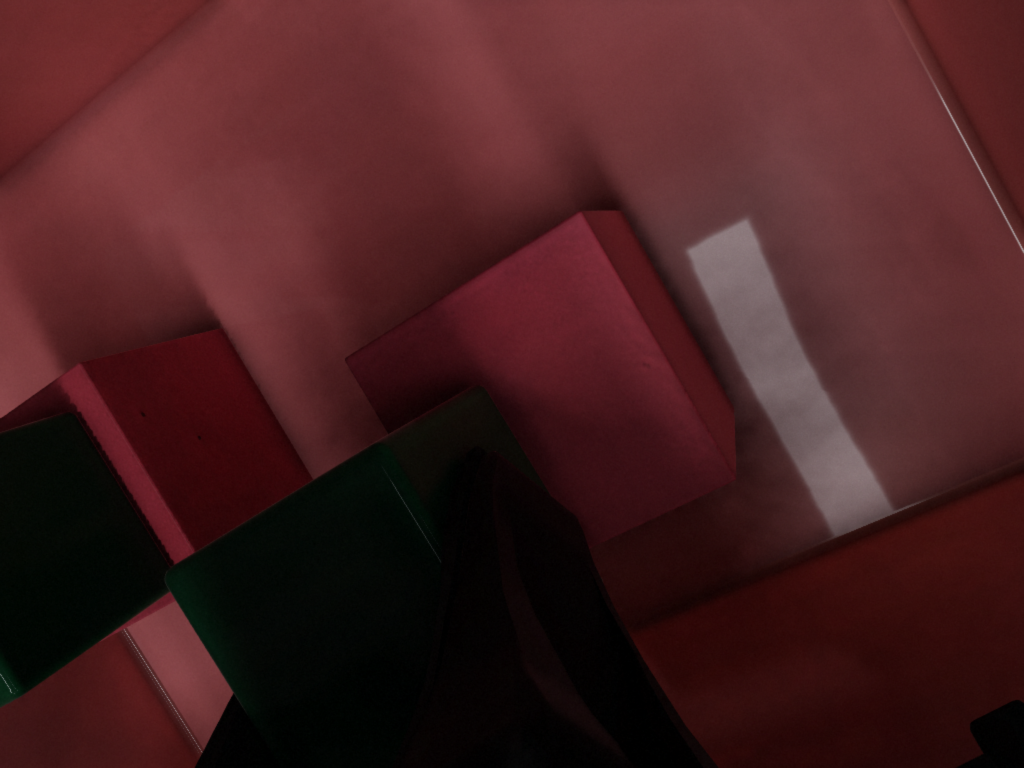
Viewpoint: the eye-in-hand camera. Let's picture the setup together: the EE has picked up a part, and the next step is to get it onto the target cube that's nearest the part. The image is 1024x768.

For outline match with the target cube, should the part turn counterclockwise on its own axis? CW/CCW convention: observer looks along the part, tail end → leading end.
No
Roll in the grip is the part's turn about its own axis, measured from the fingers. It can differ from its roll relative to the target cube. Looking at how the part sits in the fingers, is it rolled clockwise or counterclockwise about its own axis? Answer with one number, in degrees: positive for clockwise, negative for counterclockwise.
7
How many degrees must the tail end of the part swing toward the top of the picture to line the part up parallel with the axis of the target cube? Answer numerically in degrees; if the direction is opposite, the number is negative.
-1
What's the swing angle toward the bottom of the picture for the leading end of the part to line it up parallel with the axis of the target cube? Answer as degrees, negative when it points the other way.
-1
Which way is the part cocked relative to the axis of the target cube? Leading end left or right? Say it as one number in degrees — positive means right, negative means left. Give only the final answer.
2
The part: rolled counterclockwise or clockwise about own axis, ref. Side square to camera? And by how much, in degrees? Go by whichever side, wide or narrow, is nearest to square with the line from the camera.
15° clockwise
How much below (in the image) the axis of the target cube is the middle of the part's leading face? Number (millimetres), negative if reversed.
25.4
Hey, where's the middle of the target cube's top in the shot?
[529, 417]
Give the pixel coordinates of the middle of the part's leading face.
[451, 533]
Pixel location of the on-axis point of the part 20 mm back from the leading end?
[414, 571]
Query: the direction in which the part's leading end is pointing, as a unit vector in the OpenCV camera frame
[0.28, -0.19, 0.94]
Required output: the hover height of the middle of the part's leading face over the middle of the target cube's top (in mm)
3.0
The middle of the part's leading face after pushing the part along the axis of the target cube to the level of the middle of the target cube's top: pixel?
[456, 527]
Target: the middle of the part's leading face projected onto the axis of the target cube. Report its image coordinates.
[525, 420]
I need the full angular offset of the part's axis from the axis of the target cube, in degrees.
2
